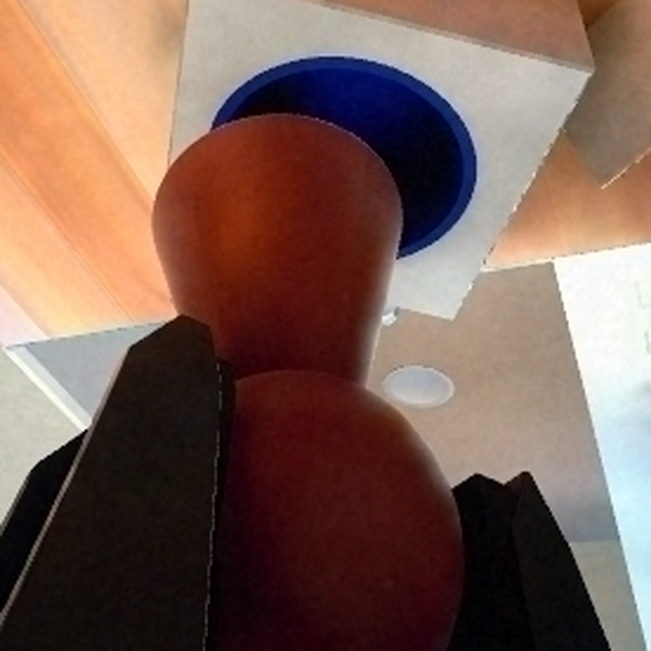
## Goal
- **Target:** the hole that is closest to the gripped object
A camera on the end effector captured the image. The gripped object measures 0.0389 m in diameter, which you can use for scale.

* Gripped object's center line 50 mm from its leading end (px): (293, 494)
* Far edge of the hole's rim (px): (320, 255)
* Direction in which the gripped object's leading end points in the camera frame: [-0.03, -0.53, 0.85]
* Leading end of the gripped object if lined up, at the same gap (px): (329, 231)
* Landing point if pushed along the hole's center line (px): (289, 166)
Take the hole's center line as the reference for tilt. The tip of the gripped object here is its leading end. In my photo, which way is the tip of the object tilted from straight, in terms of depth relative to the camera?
Away from the camera
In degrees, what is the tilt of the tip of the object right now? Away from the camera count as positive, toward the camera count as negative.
+12°
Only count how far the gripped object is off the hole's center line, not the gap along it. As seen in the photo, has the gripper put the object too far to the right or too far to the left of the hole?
It has put it too far to the left.
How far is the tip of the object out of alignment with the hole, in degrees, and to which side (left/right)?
9 degrees, left
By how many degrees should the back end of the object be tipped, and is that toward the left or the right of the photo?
9°, toward the left.
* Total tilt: 15 degrees
